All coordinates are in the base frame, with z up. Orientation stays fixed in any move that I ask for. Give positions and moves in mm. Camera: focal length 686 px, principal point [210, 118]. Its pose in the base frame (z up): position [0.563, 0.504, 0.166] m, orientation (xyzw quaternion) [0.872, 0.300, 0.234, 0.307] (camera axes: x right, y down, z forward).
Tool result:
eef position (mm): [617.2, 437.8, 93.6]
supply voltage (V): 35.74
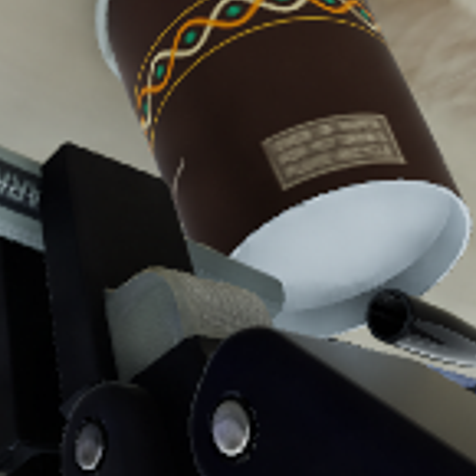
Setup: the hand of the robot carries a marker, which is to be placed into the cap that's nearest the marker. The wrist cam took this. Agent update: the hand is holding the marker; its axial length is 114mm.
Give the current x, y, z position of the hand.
[617.2, 437.8, 93.6]
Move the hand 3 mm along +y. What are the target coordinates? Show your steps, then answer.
Now at [617.2, 437.8, 93.6]
Move by [0.0, 3.0, 0.0]
x: 617.2 + 0.0 = 617.2
y: 437.8 + 3.0 = 440.8
z: 93.6 + 0.0 = 93.6
=> [617.2, 440.8, 93.6]
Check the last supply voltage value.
35.74 V
